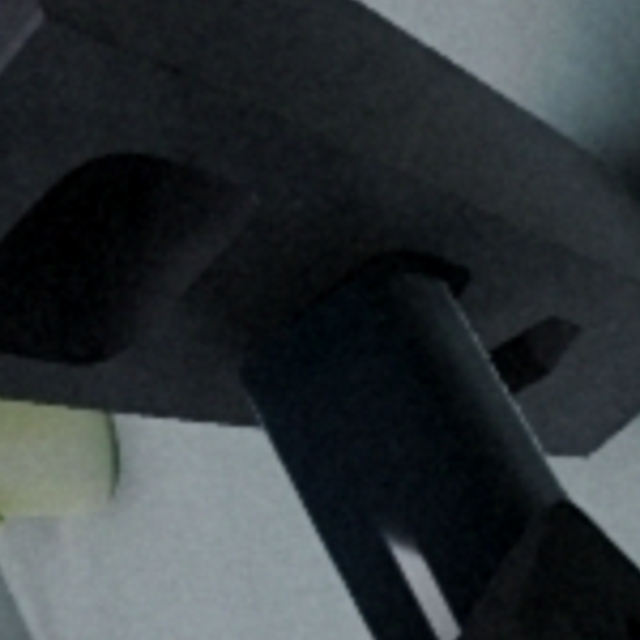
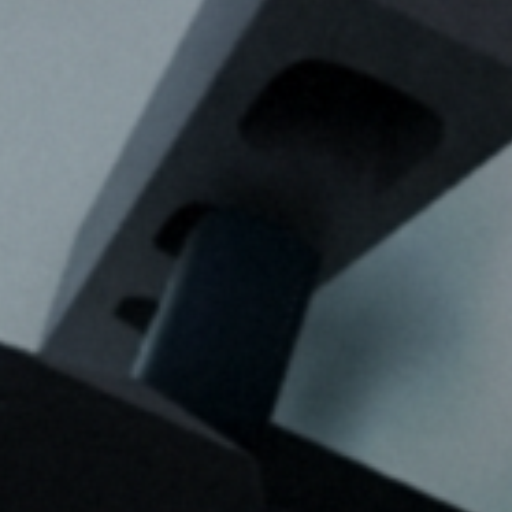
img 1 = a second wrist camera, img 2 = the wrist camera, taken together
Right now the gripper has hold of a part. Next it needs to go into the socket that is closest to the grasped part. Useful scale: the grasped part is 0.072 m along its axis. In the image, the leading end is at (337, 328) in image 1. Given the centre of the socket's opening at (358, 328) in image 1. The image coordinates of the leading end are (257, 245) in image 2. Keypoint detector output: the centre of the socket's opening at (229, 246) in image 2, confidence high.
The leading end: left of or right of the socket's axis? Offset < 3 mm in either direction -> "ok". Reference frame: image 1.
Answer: ok
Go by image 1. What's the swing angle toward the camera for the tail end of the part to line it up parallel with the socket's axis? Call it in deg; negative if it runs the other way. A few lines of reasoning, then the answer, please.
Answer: If it were straight, the part would be seen about 63° from end-on
It's seen about 70° from end-on
Its tail end leans 70 - 63 = 7° away from the camera, so its leading end points toward the camera
Answer: 7
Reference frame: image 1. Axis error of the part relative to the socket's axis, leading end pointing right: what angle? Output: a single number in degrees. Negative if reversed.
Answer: 3
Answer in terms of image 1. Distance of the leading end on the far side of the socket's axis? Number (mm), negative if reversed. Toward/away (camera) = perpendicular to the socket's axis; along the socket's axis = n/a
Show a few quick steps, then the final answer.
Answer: Image 1: leading end at (337, 328), socket at (358, 328)
Image 2: leading end at (257, 245), socket at (229, 246)
Let g be the gap along the axis, d the offset away from image 1's camera, and s the offset to the right in image 1
s ≈ -1.9 mm
In image 1 it looks -1.2 mm out along the axis: 0.9 g + 0.44 d = -1.2
In image 2 it looks 4.4 mm across the axis (right is positive): -0.65 d + 0.76 s = 4.4
Solving: g = 3.1 mm, d = -9.0 mm
Answer: -9.0
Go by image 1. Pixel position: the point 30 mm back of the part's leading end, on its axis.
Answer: (475, 580)
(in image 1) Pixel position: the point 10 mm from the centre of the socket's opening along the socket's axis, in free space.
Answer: (402, 398)
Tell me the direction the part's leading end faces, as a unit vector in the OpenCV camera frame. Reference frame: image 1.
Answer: [-0.48, -0.81, 0.33]
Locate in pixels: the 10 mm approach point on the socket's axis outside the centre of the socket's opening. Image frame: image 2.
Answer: (218, 295)
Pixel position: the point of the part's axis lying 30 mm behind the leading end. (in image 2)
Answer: (197, 408)
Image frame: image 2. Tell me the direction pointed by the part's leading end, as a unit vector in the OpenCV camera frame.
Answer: [0.33, -0.84, 0.42]
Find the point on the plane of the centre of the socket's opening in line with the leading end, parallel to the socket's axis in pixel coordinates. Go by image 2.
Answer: (260, 229)
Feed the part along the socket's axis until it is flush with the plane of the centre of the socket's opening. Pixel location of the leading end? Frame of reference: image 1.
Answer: (323, 305)
